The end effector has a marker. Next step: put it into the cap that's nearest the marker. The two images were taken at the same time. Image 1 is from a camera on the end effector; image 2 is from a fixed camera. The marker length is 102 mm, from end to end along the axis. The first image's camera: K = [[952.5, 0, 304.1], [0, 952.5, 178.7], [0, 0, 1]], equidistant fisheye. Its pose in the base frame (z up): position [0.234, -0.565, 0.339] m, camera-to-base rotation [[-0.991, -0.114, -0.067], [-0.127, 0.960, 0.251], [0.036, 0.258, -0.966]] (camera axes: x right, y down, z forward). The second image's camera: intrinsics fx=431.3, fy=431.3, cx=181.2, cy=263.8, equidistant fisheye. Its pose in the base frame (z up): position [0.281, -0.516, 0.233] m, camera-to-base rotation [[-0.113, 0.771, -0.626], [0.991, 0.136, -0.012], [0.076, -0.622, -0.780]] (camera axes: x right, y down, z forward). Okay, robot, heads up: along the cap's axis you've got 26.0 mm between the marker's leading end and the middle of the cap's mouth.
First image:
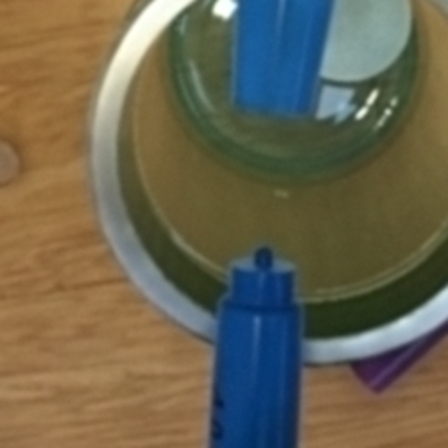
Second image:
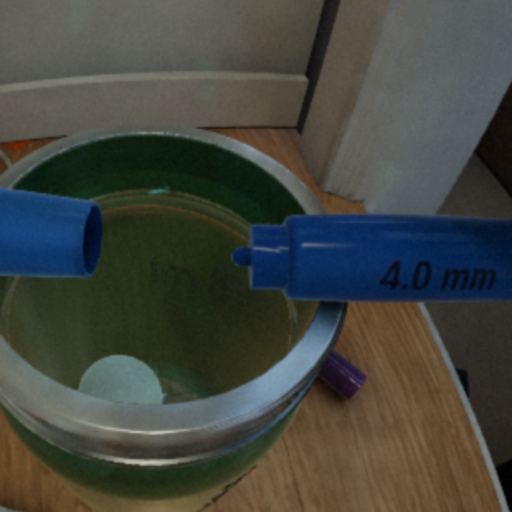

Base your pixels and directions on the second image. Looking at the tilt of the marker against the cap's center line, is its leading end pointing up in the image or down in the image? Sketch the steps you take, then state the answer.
Leading end at (231, 256)
50 mm back along its center line: (463, 259)
If it were straight, that would be at (460, 280)
The difference has a component of 21.4 px up in the image
At about 4.74 px/mm, that's 21.4 / 4.74 = 4.5 mm
Its back end leans asin(4.5 / 50) = 5° that way, so its leading end points down in the image
Answer: Down
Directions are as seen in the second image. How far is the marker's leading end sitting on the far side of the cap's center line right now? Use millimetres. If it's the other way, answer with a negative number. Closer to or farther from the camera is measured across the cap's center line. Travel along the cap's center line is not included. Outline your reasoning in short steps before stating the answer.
The second image: leading end at (231, 256), cap at (93, 239)
The first image: leading end at (264, 245), cap at (272, 108)
Let g be the gap along the axis, d the offset away from the second image's camera, and s the offset downward in the second image
s ≈ 0.7 mm
In the second image it looks 25.9 mm out along the axis: 0.96 g + 0.27 d = 25.9
In the first image it looks 1.6 mm across the axis (right is positive): 0.63 d - 0.77 s = 1.6
Solving: g = 26.0 mm, d = 3.4 mm
Answer: +3.4
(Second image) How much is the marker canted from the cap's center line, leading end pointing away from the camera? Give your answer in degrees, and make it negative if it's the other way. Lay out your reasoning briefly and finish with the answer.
If it were straight, the marker would be seen about 93° from end-on
It's seen about 92° from end-on
Its back end leans 93 - 92 = 1° towards the camera, so its leading end points away from the camera
Answer: +1
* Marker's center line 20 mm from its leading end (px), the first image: (258, 348)
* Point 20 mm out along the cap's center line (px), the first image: (259, 217)
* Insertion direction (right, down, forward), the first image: [0.12, -0.97, -0.19]
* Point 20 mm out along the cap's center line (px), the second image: (199, 249)
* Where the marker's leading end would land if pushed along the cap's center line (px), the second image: (97, 244)
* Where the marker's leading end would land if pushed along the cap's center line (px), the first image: (281, 107)
